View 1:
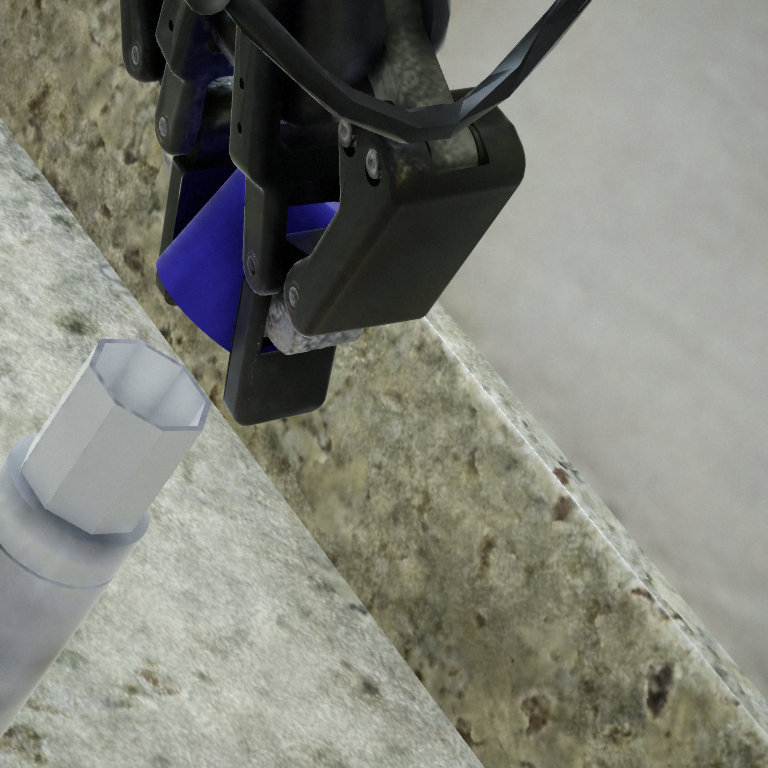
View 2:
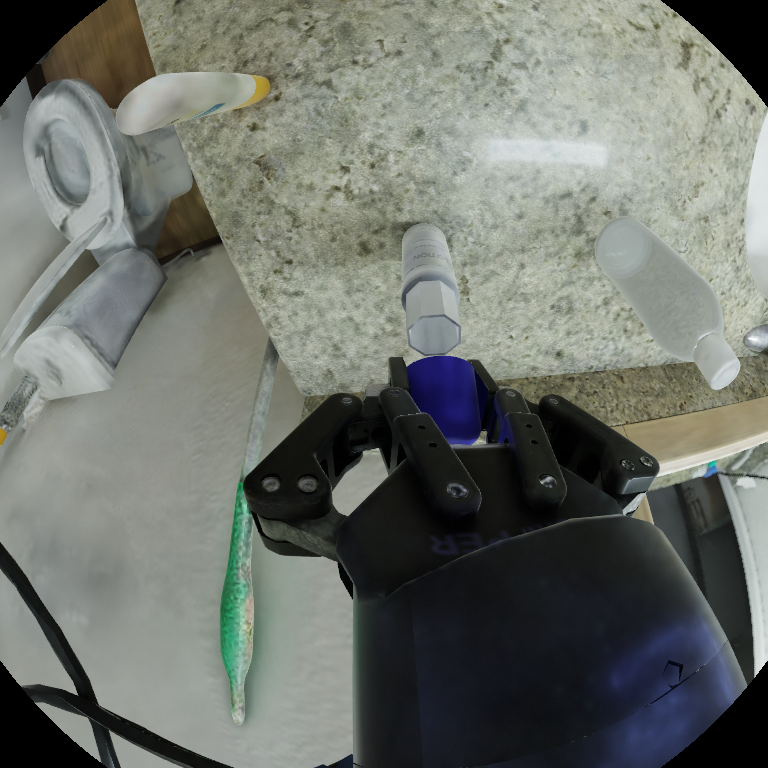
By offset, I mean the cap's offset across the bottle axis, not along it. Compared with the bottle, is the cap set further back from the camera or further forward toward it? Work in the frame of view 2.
Further back
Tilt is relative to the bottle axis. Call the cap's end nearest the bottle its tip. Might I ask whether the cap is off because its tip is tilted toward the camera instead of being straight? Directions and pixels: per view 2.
Yes
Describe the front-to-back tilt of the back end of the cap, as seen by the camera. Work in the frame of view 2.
Leaning away from the camera
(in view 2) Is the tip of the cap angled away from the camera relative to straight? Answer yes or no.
no
